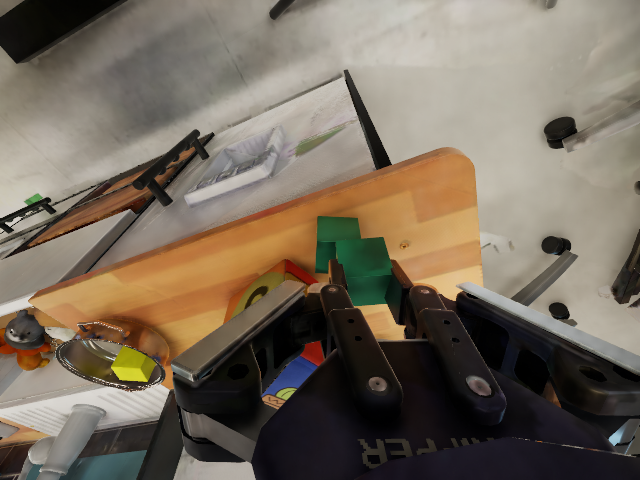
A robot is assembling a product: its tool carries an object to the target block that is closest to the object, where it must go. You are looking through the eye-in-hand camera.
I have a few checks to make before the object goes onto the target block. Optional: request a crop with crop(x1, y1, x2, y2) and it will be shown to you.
crop(290, 140, 470, 320)
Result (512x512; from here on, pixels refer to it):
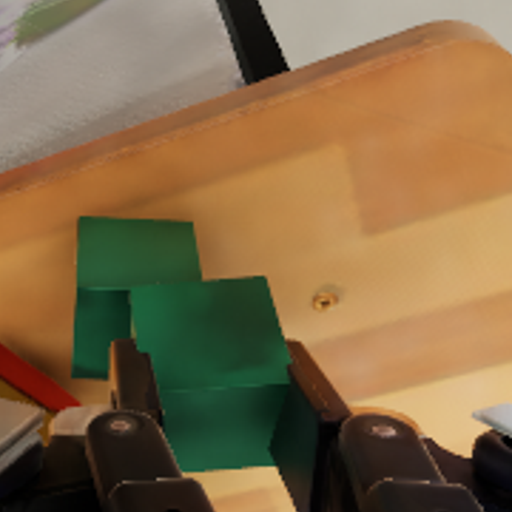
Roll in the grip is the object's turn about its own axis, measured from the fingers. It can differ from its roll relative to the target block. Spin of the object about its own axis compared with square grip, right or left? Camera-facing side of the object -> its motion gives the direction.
left
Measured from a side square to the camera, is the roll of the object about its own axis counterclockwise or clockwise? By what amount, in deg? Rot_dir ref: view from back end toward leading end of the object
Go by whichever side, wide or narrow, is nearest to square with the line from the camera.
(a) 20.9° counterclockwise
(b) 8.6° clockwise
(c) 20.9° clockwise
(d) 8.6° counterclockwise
b
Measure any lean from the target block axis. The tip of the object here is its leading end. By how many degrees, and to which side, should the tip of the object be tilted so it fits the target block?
2.1° to the right
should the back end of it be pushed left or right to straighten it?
left
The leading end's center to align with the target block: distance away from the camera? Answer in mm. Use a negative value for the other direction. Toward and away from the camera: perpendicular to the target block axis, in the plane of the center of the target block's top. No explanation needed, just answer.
5.3
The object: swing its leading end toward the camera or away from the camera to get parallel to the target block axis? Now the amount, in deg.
away, 6.7°
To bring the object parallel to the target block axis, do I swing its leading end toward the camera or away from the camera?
away
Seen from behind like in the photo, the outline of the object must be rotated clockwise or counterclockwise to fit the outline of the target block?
clockwise
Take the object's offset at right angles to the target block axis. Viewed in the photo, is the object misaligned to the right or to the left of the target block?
Right
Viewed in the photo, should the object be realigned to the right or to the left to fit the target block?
Left
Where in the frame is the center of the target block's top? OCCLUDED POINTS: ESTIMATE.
(135, 338)
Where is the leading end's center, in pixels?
(196, 325)
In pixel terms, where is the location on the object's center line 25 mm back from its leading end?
(213, 416)
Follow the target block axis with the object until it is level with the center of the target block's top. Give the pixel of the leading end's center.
(194, 316)
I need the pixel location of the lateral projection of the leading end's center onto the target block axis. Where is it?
(135, 348)
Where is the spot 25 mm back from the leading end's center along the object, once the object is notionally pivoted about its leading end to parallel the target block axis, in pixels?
(208, 407)
